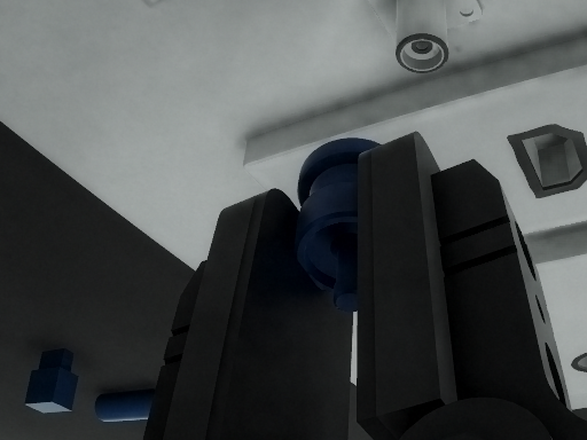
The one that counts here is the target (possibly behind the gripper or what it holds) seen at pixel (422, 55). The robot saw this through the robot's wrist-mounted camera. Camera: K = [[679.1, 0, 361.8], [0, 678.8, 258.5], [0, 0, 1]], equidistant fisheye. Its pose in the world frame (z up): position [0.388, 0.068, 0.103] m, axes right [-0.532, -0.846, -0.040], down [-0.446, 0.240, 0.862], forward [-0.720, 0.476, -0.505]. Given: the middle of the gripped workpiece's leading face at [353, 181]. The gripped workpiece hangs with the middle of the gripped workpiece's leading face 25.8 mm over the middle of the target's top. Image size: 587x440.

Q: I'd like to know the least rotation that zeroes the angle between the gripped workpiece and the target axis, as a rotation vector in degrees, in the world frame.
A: [-10, -14, 0]
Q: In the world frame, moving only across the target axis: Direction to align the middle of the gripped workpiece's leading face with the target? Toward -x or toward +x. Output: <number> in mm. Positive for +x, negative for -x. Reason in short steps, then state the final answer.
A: Move to the right ≈ 9.5 mm, along [-0.52, -0.86, 0.00]
Move further from the camera ≈ 0.8 mm, along [-0.86, 0.52, 0.00]
x: 9.5 × -0.52 + 0.8 × -0.86 = -5.6 mm
Answer: -5.6
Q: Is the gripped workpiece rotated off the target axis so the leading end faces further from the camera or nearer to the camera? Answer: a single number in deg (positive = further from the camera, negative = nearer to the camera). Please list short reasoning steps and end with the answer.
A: If it were straight, the gripped workpiece would be seen about 53° from end-on
It's seen about 36° from end-on
Its rear end leans 53 - 36 = 17° nearer to the camera, so its leading end points further from the camera
Answer: 17
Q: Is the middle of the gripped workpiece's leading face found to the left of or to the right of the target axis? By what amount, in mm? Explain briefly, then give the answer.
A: Leading end at [353, 181], target at [422, 55]
Gap along the axis ≈ 25.8 mm
Pushed straight on, it lands at [361, 50]
Its miss has a component of 60.8 px to the left
Scale that way ≈ 6.38 px/mm
Offset = 60.8 / 6.38 = 9.5 mm
Answer: Left, 9.5 mm
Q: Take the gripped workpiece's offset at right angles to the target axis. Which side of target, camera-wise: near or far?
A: Near.
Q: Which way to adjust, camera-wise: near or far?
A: Far.
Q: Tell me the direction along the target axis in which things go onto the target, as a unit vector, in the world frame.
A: [0.00, 0.00, -1.00]
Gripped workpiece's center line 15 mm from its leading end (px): [349, 257]
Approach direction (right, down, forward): [0.04, -0.86, 0.51]
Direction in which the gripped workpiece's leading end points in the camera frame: [0.02, -0.68, 0.74]
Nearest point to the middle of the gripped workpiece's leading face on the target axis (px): [425, 186]
